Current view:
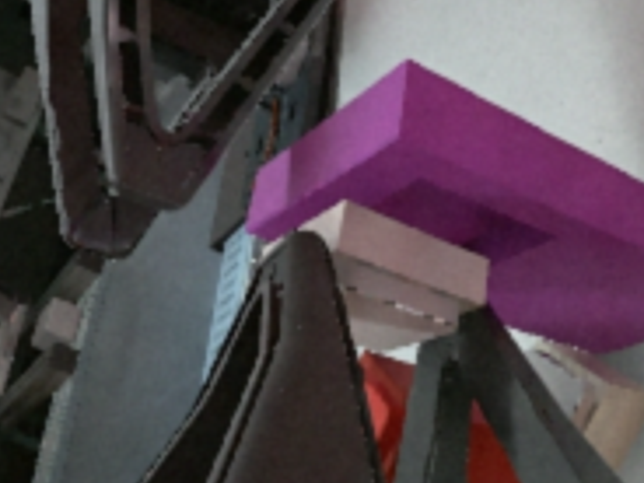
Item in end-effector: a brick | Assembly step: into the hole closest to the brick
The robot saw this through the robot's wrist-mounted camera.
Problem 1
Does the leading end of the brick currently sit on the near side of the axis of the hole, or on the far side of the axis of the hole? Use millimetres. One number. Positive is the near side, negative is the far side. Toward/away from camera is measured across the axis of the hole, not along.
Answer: -0.9
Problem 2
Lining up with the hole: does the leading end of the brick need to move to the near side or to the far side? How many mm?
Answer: Near side, 0.9 mm
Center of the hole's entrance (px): (437, 237)
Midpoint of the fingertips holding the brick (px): (379, 279)
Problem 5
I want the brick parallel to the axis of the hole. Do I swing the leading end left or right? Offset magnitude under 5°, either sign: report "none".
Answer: none
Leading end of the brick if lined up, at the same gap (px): (435, 259)
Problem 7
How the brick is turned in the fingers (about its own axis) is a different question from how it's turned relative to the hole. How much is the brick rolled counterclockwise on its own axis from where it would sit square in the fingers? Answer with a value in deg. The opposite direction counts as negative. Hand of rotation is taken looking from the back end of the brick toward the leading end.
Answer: -1
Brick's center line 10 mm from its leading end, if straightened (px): (365, 302)
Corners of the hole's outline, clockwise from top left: (320, 234), (421, 177), (558, 237), (448, 282)
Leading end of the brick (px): (372, 254)
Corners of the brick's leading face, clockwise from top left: (263, 247), (345, 198), (489, 258), (393, 297)
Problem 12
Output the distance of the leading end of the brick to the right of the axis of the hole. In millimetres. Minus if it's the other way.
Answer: -12.0
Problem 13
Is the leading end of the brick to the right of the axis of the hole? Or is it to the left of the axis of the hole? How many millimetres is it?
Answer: Left, 12.0 mm
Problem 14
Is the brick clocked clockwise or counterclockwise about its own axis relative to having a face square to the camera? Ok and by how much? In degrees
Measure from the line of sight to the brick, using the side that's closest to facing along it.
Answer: Clockwise, 30°
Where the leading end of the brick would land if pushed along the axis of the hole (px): (375, 233)
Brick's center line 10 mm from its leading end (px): (364, 302)
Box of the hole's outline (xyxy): [320, 177, 558, 282]
